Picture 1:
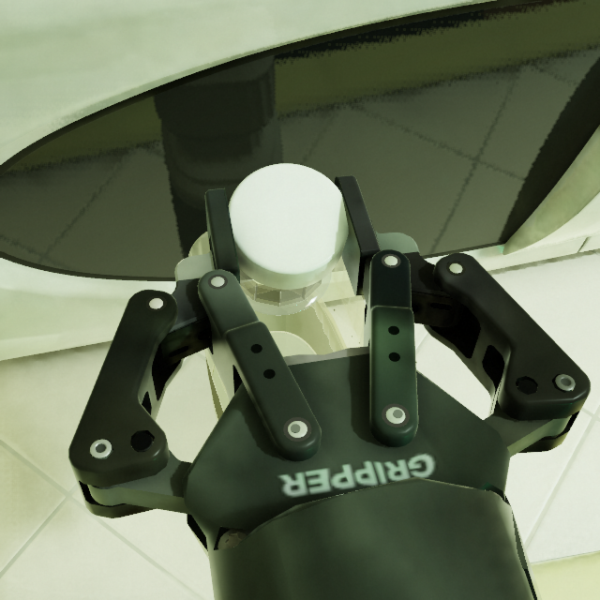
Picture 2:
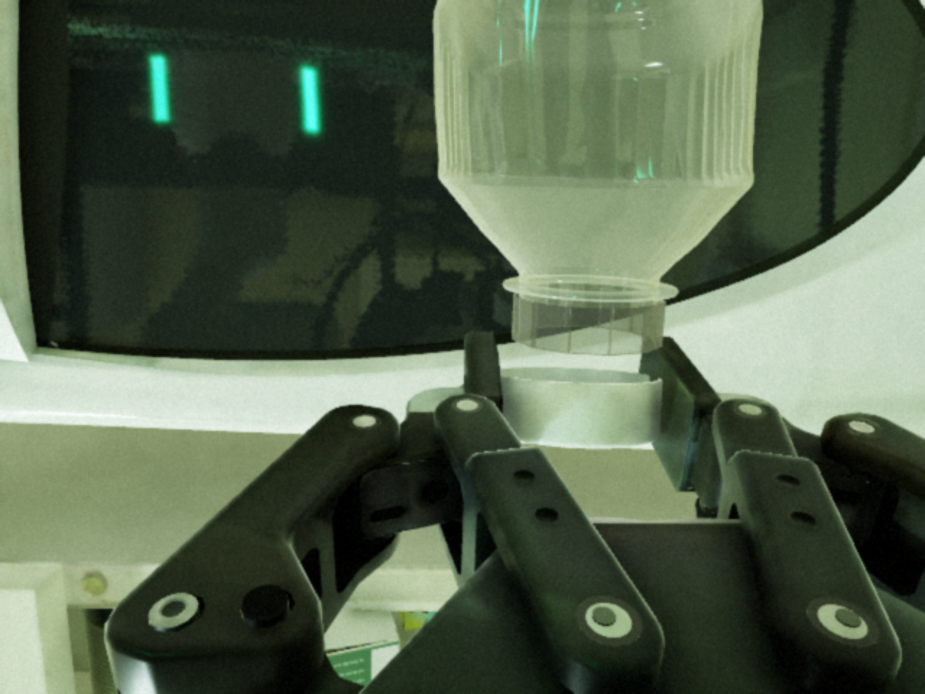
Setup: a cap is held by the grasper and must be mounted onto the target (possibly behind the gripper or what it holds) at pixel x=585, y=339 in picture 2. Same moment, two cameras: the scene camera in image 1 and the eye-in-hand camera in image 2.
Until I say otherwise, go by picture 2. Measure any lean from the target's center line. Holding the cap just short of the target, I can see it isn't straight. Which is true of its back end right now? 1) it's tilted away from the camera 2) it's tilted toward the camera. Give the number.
2

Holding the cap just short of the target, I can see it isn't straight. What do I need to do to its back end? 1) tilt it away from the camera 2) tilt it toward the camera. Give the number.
1

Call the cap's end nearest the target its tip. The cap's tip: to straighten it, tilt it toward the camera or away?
Toward, by 9.2°.

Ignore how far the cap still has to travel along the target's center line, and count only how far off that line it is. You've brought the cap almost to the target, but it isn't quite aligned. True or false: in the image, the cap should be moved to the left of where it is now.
False
